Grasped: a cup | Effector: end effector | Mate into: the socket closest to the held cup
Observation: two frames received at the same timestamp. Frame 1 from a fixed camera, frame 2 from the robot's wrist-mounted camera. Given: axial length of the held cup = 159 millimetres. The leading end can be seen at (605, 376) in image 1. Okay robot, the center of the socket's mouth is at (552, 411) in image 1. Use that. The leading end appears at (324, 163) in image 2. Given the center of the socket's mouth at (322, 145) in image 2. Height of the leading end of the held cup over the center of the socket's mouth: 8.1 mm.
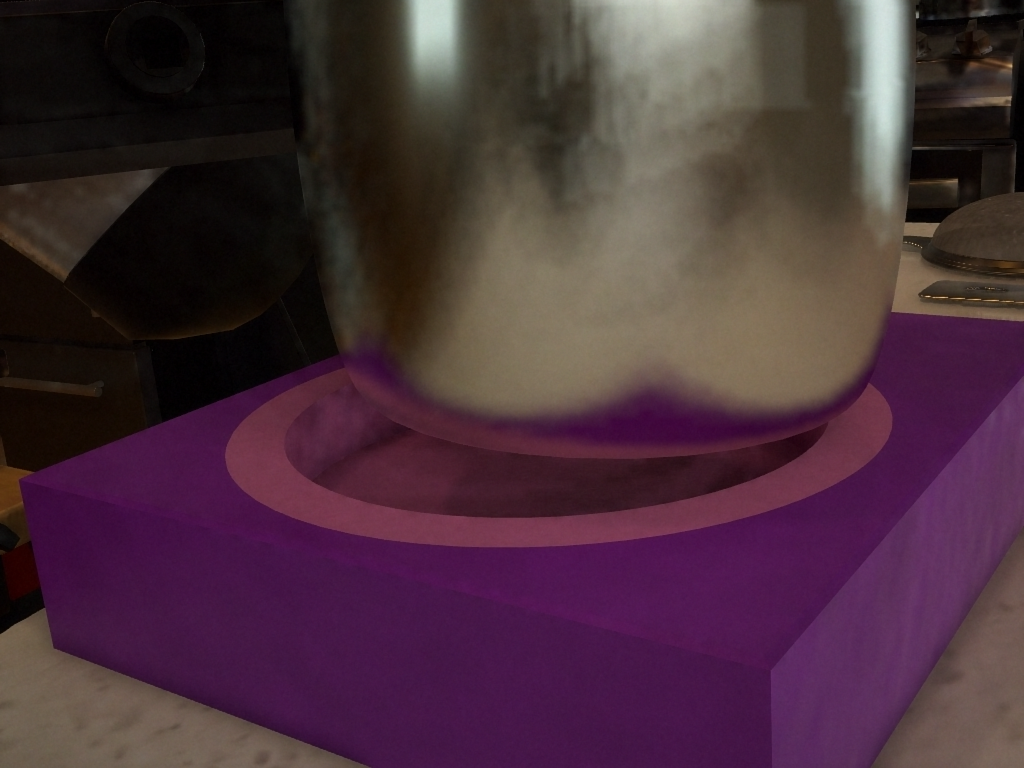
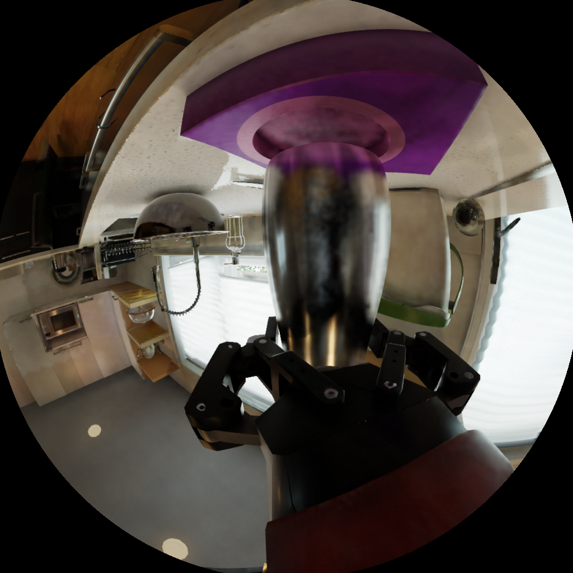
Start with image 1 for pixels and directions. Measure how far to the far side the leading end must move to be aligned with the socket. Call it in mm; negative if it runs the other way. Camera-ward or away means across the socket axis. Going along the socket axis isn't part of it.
9
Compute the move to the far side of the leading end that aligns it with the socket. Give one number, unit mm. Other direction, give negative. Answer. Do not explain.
9
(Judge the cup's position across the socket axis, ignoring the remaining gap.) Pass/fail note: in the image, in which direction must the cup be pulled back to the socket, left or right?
Left
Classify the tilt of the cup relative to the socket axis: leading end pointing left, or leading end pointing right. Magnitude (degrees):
Left, 3 deg
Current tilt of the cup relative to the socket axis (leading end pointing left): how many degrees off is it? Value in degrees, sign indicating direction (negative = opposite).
3
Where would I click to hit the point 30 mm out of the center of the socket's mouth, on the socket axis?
(539, 230)
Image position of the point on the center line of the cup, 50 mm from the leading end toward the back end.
(604, 40)
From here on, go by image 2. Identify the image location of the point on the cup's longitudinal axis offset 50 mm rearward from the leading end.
(328, 234)
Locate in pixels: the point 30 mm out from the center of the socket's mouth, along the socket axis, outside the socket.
(324, 189)
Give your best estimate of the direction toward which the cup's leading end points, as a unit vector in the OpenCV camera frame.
[-0.05, -0.96, -0.27]
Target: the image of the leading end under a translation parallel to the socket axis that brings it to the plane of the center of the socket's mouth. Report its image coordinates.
(324, 153)
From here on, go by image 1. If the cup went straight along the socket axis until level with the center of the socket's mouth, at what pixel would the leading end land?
(608, 425)
